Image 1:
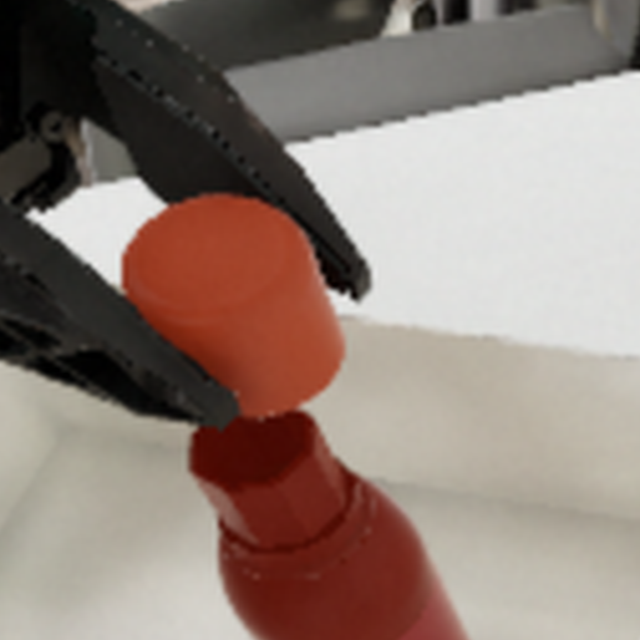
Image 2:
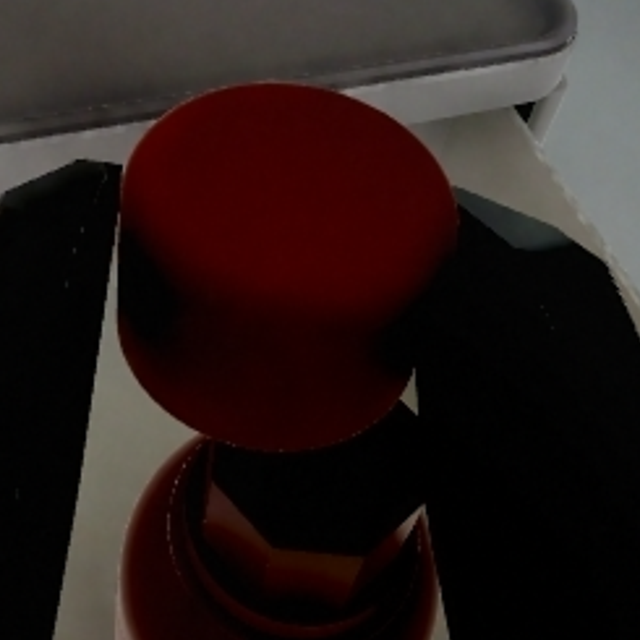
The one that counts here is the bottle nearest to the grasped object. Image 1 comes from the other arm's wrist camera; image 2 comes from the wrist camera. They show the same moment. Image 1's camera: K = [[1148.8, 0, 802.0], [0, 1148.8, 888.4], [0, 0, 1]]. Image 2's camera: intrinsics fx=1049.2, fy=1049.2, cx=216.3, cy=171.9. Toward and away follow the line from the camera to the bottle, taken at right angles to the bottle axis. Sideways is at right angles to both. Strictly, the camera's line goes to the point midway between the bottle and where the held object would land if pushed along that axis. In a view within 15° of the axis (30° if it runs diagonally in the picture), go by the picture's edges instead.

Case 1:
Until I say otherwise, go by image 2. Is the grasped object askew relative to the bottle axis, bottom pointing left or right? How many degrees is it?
Right, 1°
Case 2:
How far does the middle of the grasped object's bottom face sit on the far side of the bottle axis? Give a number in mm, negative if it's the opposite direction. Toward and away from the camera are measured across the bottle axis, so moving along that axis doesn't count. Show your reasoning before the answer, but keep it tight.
Image 2: bottom at [267, 321], bottle at [320, 446]
Image 1: bottom at [259, 353], bottle at [252, 443]
Let g be the gap along the axis, d the offset away from image 2's camera, and s the offset to the right in image 2
s ≈ -8.8 mm
In image 2 it looks 9.8 mm out along the axis: 0.48 g + 0.88 d + 0.07 s = 9.8
In image 1 it looks 12.5 mm out along the axis: 0.77 g - 0.62 d - 0.13 s = 12.5
Solving: g = 16.9 mm, d = 2.6 mm
=> 2.6
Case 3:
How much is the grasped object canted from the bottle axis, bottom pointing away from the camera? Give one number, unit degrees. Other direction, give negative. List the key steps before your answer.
Bottom at [267, 321]
20 mm back along its center line: [293, 180]
If it were straight, that would be at [293, 194]
The difference has a component of 14.5 px away from the camera
At about 8.58 px/mm, that's 14.5 / 8.58 = 1.7 mm
Its rear end leans asin(1.7 / 20) = 5° that way, so its bottom points toward the camera
=> -5
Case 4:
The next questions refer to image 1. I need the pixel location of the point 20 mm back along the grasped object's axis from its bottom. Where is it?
[211, 254]
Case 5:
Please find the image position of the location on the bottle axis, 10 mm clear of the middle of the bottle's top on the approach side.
[227, 401]
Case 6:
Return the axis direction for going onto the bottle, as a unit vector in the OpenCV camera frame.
[0.02, 0.41, 0.91]
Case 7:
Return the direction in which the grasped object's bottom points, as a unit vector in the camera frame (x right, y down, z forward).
[-0.05, 0.37, 0.93]
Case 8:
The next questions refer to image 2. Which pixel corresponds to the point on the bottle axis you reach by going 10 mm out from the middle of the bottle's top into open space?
[335, 402]
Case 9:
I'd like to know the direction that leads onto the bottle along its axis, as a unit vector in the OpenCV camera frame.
[-0.08, 0.66, 0.75]
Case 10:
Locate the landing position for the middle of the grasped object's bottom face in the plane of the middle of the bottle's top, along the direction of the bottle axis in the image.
[249, 403]
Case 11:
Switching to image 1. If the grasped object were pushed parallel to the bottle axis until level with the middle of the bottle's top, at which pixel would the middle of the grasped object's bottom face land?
[298, 426]
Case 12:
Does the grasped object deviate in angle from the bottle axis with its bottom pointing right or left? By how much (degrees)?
Left, 2°
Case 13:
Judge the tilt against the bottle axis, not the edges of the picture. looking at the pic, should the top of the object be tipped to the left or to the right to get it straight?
left
